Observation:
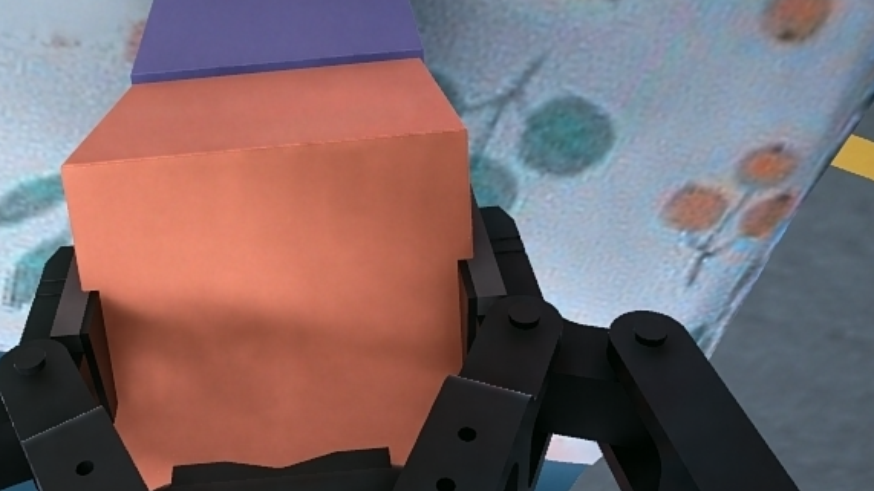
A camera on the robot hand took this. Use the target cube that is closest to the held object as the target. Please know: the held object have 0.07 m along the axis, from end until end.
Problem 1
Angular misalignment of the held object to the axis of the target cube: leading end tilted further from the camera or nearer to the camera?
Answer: further
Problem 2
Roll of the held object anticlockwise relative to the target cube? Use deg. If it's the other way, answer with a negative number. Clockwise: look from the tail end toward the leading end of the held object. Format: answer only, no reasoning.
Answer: 0
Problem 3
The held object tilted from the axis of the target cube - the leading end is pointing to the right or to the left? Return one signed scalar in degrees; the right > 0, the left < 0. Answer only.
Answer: 1
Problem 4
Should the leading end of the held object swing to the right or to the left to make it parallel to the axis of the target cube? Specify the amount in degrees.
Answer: left, 1 degree
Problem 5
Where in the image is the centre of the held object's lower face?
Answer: x=289, y=208
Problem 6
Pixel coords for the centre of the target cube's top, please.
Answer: x=290, y=185
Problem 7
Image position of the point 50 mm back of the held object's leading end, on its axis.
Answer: x=285, y=288
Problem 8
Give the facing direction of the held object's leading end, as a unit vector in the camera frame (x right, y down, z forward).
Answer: [0.00, -0.30, 0.95]
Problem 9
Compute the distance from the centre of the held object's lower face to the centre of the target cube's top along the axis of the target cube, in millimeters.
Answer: 10.1 mm
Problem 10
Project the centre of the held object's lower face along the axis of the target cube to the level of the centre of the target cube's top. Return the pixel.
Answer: x=289, y=186
